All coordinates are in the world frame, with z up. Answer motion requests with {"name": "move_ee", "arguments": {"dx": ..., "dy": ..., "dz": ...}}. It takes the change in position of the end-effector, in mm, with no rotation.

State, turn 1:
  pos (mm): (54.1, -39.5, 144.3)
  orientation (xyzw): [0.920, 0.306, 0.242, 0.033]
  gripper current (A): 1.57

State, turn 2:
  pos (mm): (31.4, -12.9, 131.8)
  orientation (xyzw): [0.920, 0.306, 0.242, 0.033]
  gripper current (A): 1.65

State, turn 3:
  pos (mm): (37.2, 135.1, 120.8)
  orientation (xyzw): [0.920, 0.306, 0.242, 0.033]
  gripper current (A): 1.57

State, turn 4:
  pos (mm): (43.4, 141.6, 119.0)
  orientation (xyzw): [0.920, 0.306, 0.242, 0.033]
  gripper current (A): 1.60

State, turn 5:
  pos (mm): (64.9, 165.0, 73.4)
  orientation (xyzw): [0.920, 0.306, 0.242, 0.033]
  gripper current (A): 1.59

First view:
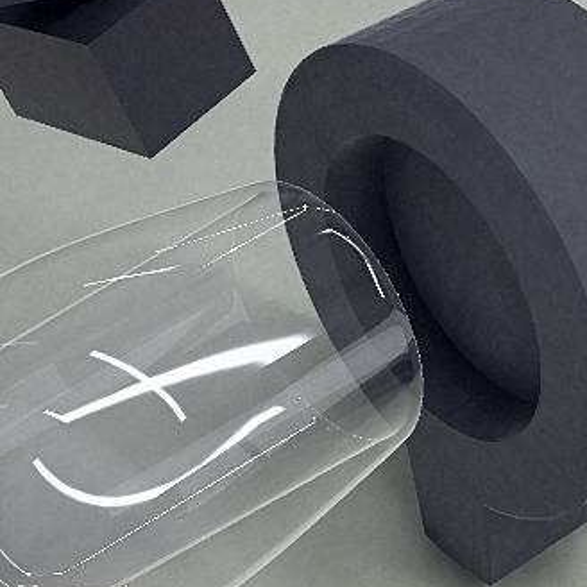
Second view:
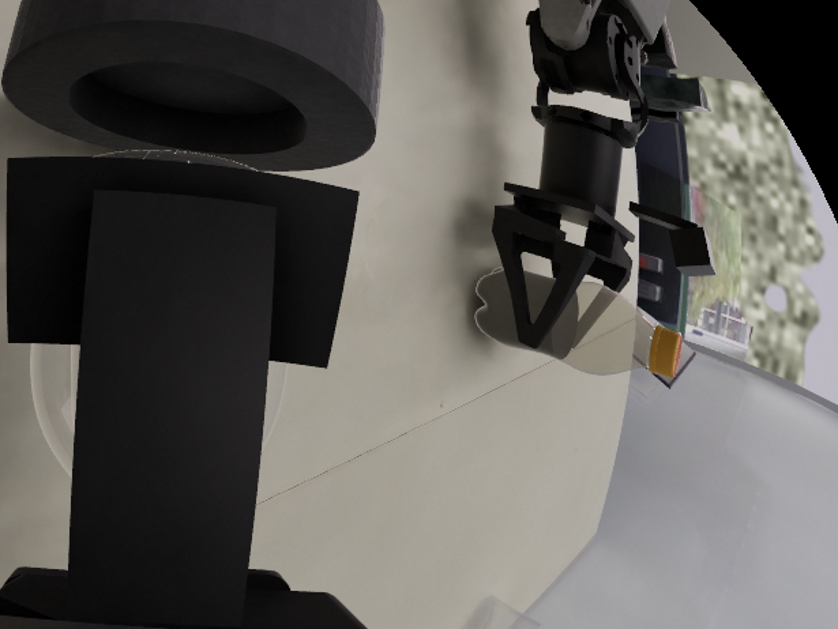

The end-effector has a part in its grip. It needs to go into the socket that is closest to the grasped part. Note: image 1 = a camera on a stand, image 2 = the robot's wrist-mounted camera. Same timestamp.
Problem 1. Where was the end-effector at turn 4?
(43.4, 141.6, 119.0)

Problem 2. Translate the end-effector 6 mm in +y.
{"name": "move_ee", "arguments": {"dx": 0.0, "dy": 6.0, "dz": 0.0}}
